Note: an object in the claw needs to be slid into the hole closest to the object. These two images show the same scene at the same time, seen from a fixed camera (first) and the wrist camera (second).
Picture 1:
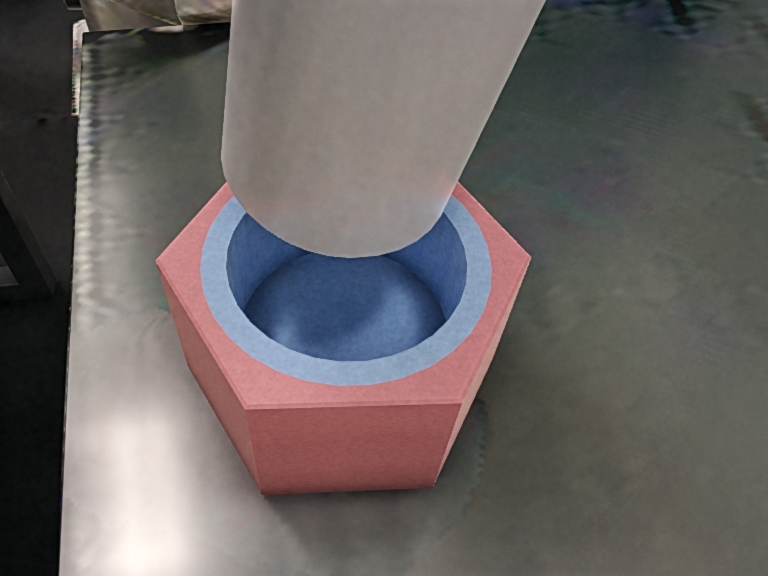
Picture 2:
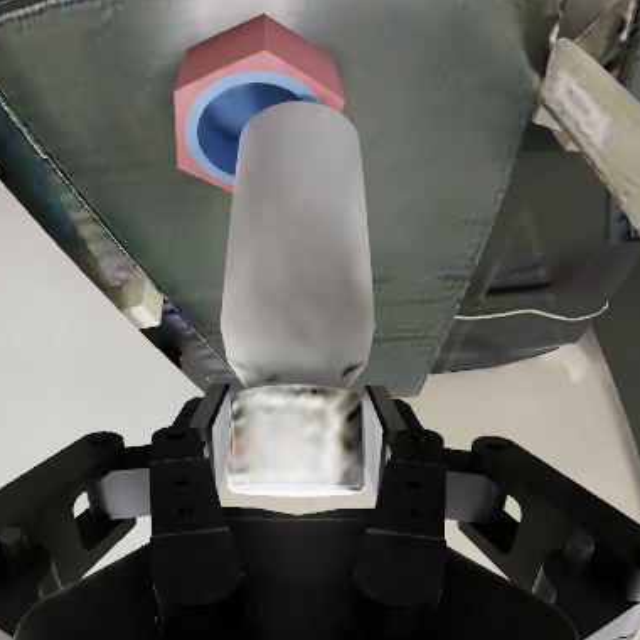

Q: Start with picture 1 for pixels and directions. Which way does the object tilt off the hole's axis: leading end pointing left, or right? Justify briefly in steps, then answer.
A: Leading end at (336, 171)
30 mm back along its center line: (363, 73)
If it were straight, that would be at (338, 65)
The difference has a component of 24.8 px right
At about 4.91 px/mm, that's 24.8 / 4.91 = 5.1 mm
Its rear end leans asin(5.1 / 30) = 10° that way, so its leading end points left
Answer: Left
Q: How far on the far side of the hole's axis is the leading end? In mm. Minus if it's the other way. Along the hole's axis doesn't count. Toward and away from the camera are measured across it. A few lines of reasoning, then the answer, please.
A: Picture 1: leading end at (336, 171), hole at (348, 257)
Picture 2: leading end at (299, 142), hole at (256, 134)
Let g be the gap along the axis, d the offset away from picture 1's camera, and s the offset to the right in picture 1
s ≈ -3.5 mm
In picture 1 it looks 20.2 mm out along the axis: 0.62 g + 0.78 d + 0.01 s = 20.2
In picture 2 it looks 19.4 mm across the axis (right is positive): 0.99 d - 0.13 s = 19.4
Solving: g = 8.6 mm, d = 19.1 mm
Answer: 19.1
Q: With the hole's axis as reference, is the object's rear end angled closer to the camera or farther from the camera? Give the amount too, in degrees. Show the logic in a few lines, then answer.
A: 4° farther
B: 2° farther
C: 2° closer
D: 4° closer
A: Leading end at (336, 171)
30 mm back along its center line: (363, 73)
If it were straight, that would be at (338, 65)
The difference has a component of 4.0 px closer to the camera
At about 3.06 px/mm, that's 4.0 / 3.06 = 1.3 mm
Its rear end leans asin(1.3 / 30) = 2° that way, so its leading end points farther from the camera
Answer: C
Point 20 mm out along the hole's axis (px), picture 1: (351, 197)
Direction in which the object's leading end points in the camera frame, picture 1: [-0.24, 0.54, 0.81]
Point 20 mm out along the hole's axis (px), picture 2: (256, 159)
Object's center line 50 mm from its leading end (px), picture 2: (298, 231)
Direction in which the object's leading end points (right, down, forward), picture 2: [0.00, -0.91, 0.41]
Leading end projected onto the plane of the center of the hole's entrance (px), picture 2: (298, 132)
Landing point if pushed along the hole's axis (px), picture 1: (335, 196)
